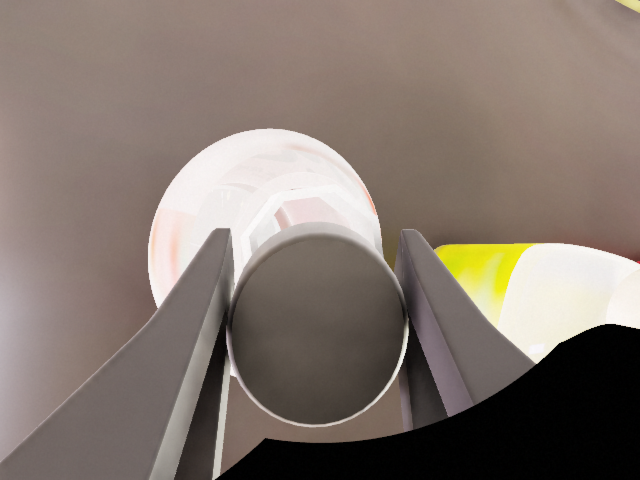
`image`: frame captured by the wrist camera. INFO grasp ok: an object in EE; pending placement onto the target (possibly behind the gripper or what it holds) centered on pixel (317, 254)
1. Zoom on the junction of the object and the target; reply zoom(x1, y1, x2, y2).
zoom(120, 90, 510, 480)
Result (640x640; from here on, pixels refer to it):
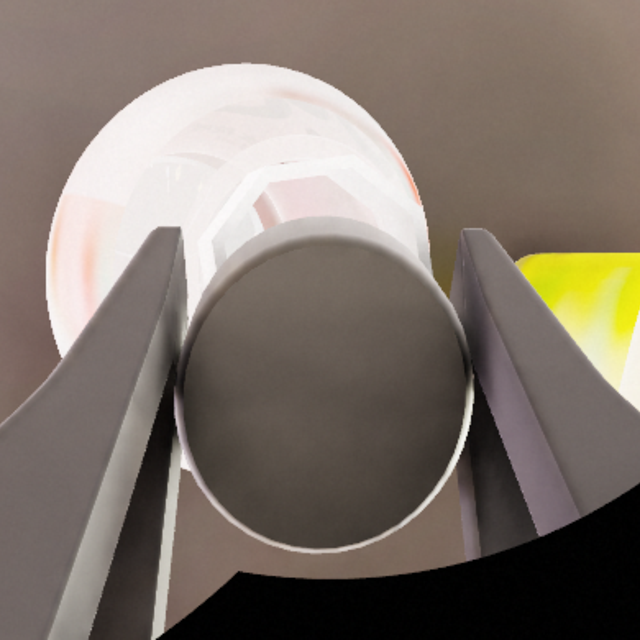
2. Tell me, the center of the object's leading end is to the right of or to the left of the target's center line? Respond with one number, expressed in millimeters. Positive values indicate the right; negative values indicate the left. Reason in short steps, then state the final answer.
Leading end at x=320, y=363, target at x=324, y=269
Gap along the axis ≈ 5.1 mm
Pushed straight on, it lands at x=309, y=359
Its miss has a component of 14.9 px to the left
Scale that way ≈ 8.41 px/mm
Offset = 14.9 / 8.41 = 1.8 mm
Answer: -1.8
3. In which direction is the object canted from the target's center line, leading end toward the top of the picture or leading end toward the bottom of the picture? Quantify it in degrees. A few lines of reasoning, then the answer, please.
Leading end at x=320, y=363
10 mm back along its center line: x=323, y=385
If it were straight, that would be at x=342, y=371
The difference has a component of 13.8 px toward the bottom of the picture
At about 9.75 px/mm, that's 13.8 / 9.75 = 1.4 mm
Its rear end leans asin(1.4 / 10) = 8° that way, so its leading end points toward the top of the picture
Answer: Up, 8 degrees
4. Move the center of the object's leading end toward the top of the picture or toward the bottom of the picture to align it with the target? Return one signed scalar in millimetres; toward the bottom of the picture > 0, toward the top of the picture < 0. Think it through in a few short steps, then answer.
Leading end at x=320, y=363, target at x=324, y=269
Gap along the axis ≈ 5.1 mm
Pushed straight on, it lands at x=309, y=359
Its miss has a component of 89.1 px toward the bottom of the picture
Scale that way ≈ 8.64 px/mm
Offset = 89.1 / 8.64 = 10.3 mm
Answer: -10.3
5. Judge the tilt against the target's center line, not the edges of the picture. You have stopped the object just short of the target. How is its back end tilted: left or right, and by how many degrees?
Left, 11°
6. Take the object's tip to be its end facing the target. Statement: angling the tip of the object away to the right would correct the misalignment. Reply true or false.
false
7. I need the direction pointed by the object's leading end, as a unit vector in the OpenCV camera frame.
[-0.04, -0.13, 0.99]
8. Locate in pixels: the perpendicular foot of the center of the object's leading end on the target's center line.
x=335, y=270
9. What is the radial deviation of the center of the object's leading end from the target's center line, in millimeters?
10.5 mm
